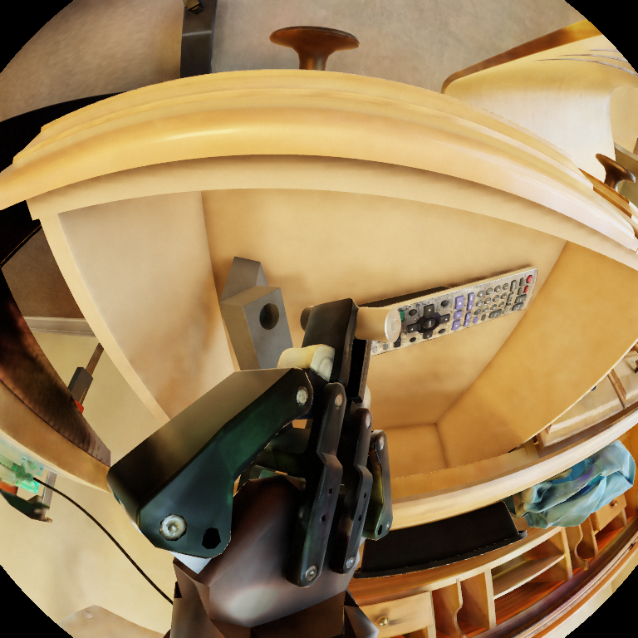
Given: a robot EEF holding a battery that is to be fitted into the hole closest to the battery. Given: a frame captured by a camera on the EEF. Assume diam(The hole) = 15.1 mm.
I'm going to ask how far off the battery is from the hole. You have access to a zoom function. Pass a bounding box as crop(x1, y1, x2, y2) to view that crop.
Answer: crop(210, 200, 420, 410)
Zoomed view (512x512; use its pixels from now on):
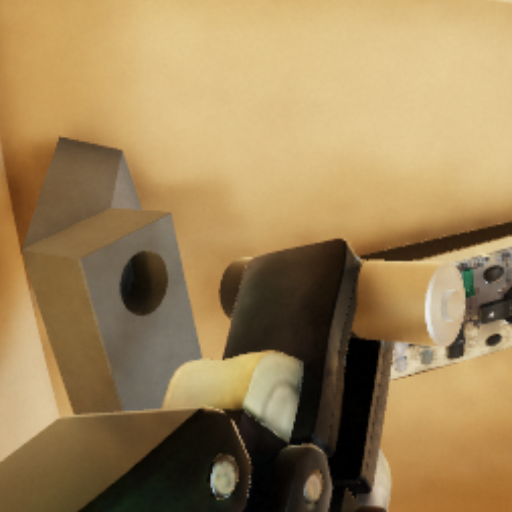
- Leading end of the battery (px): (242,291)
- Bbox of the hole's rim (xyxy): [120, 250, 167, 316]
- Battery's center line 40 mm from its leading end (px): (407,302)
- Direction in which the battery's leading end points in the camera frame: [-0.73, -0.05, 0.68]
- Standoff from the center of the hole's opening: 26 mm
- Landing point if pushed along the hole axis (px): (156,276)
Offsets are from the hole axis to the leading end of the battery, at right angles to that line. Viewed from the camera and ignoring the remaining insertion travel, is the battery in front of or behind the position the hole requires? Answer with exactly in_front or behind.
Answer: behind
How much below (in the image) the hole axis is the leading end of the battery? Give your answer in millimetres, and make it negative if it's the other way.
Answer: -2
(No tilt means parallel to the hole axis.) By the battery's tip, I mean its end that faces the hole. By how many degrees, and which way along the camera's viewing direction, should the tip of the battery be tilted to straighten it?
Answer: 8° toward the camera
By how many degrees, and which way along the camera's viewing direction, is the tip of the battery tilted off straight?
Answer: 8° away from the camera
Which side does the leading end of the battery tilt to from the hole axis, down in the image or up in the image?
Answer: Down
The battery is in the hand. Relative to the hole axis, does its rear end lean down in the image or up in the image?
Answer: Up
